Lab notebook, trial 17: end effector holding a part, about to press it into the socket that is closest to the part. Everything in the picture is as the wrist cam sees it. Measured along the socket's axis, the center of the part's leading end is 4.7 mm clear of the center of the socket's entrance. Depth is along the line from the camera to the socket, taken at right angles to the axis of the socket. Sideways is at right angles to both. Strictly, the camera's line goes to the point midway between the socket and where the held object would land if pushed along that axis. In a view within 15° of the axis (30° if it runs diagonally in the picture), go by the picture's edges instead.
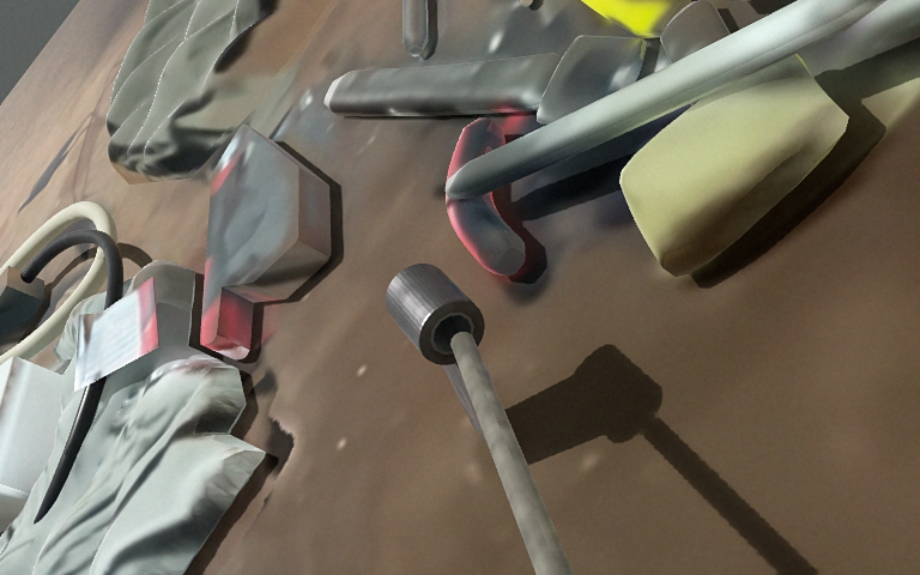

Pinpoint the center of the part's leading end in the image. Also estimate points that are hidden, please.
[462, 342]
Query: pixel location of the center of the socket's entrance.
[452, 333]
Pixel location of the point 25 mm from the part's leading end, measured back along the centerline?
[483, 395]
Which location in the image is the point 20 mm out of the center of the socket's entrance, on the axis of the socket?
[493, 378]
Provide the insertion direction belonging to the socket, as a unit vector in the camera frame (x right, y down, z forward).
[-0.42, -0.42, 0.80]
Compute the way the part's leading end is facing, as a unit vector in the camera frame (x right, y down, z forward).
[-0.16, -0.36, 0.92]
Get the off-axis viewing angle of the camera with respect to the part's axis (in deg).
26 degrees
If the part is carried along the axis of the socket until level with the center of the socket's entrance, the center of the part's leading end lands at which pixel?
[453, 332]
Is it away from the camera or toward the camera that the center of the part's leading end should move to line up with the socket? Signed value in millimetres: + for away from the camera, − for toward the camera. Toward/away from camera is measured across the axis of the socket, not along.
0.0
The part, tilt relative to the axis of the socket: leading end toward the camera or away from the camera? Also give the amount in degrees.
Away, 14 degrees
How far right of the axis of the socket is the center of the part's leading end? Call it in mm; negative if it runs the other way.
0.3
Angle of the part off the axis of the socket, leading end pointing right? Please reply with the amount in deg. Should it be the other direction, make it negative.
9
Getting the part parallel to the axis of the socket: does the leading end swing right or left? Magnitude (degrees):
Left, 9 degrees
